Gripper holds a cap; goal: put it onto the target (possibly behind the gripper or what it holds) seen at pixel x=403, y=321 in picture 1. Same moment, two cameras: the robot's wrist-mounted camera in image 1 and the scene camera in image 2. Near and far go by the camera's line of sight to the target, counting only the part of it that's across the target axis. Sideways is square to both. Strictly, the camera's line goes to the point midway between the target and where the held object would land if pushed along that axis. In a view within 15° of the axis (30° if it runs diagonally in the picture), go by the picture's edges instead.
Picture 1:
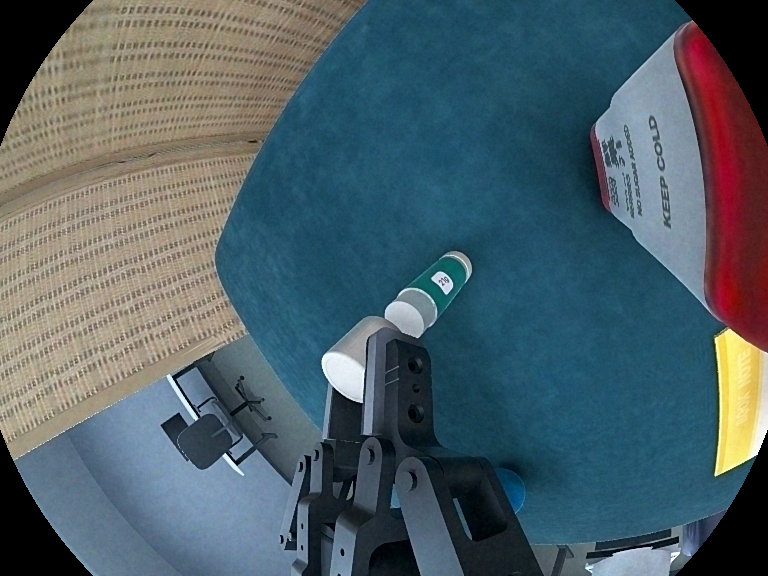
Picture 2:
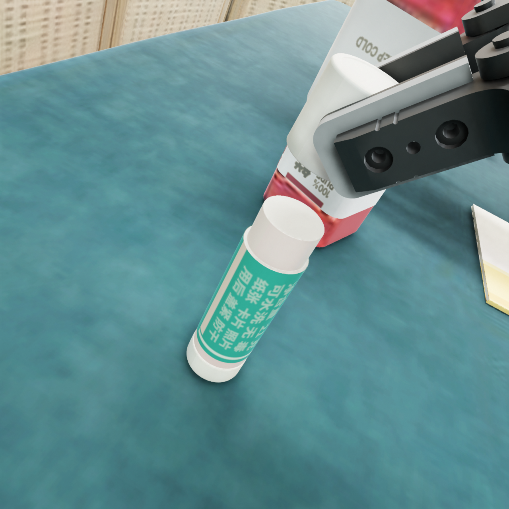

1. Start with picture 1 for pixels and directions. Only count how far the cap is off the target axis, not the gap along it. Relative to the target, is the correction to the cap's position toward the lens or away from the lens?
Away from the lens

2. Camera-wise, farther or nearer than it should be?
Nearer

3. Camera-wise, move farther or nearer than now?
Farther

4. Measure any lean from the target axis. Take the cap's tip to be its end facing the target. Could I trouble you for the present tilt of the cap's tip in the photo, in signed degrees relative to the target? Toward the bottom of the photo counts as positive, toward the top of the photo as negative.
-3.1°

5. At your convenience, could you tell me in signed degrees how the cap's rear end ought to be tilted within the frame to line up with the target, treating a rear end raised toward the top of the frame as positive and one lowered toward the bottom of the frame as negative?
+3.1°
